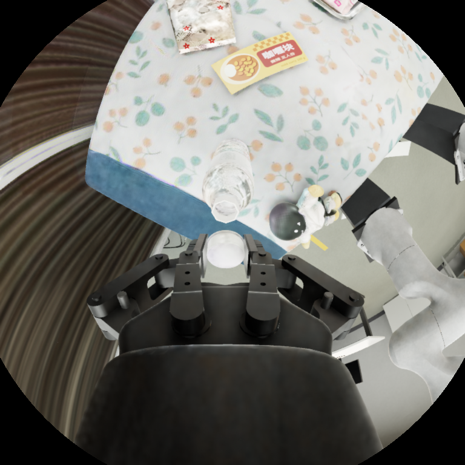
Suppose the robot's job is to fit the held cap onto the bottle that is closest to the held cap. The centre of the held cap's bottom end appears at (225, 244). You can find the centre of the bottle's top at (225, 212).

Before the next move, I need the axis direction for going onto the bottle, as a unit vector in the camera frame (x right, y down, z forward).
[0.03, -0.64, 0.77]
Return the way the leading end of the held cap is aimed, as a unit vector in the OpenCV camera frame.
[-0.03, -0.64, 0.77]
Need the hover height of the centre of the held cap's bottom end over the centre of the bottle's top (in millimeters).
31 mm
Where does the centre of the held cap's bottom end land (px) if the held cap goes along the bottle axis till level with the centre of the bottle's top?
(227, 222)
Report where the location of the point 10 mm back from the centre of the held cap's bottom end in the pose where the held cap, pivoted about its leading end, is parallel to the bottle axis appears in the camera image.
(224, 253)
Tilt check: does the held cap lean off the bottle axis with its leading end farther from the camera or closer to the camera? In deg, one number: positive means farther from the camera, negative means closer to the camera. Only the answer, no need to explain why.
0
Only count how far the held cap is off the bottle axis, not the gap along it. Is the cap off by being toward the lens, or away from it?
Away from the lens, 12 mm.
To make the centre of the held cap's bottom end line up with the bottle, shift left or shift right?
Left
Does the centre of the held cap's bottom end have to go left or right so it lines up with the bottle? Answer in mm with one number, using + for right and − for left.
-3
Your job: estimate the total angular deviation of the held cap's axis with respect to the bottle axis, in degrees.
3 degrees
